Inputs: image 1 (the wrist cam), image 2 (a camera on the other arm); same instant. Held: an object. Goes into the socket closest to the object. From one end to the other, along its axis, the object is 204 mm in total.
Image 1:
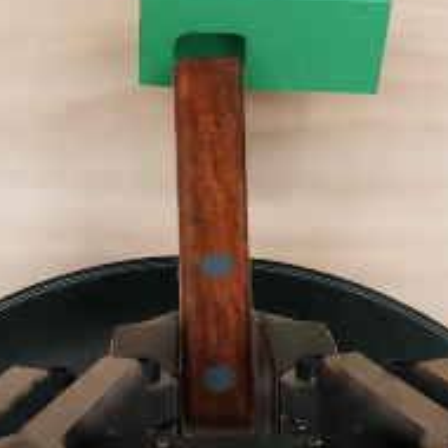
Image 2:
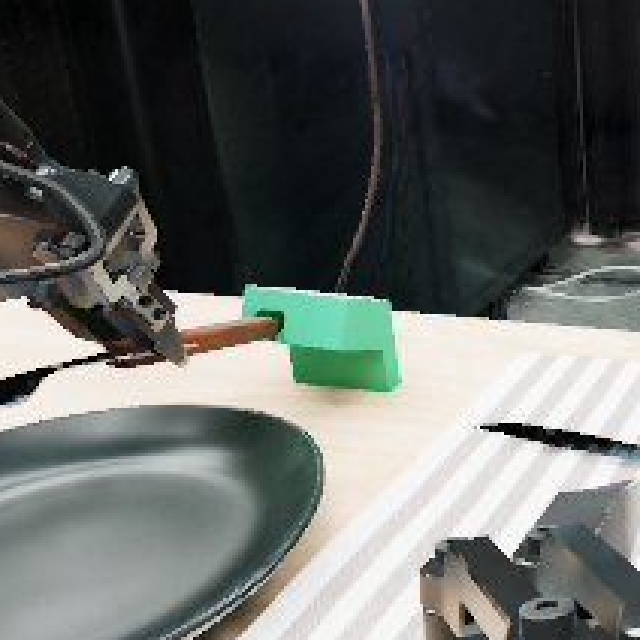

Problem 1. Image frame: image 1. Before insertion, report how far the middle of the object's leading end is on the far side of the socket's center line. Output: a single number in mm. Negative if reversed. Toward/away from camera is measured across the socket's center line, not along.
3.4

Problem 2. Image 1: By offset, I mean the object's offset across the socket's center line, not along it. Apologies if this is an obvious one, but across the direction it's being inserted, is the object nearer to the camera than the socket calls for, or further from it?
further

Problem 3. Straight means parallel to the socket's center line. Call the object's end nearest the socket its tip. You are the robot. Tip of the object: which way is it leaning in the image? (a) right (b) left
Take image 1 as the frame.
b

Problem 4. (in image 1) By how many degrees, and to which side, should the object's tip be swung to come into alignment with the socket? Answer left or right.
2 degrees, right

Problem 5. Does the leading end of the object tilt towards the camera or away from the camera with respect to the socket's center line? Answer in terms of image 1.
towards

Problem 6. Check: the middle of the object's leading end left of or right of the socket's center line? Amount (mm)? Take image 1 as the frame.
0.4 mm left
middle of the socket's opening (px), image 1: (209, 52)
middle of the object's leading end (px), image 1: (208, 70)
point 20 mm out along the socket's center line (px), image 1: (209, 103)
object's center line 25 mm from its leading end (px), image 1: (210, 147)
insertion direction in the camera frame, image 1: [0.00, -0.59, 0.81]
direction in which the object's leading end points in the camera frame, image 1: [-0.03, -0.70, 0.72]
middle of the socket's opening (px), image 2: (268, 320)
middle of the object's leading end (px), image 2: (264, 326)
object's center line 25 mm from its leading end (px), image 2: (231, 333)
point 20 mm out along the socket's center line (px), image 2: (243, 320)
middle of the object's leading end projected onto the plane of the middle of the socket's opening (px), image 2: (267, 326)
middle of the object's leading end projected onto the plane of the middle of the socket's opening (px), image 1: (208, 63)

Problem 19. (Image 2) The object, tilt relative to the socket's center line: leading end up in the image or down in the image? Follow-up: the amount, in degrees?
8° up

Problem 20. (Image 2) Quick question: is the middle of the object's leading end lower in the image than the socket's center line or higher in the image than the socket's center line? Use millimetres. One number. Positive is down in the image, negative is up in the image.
3.4
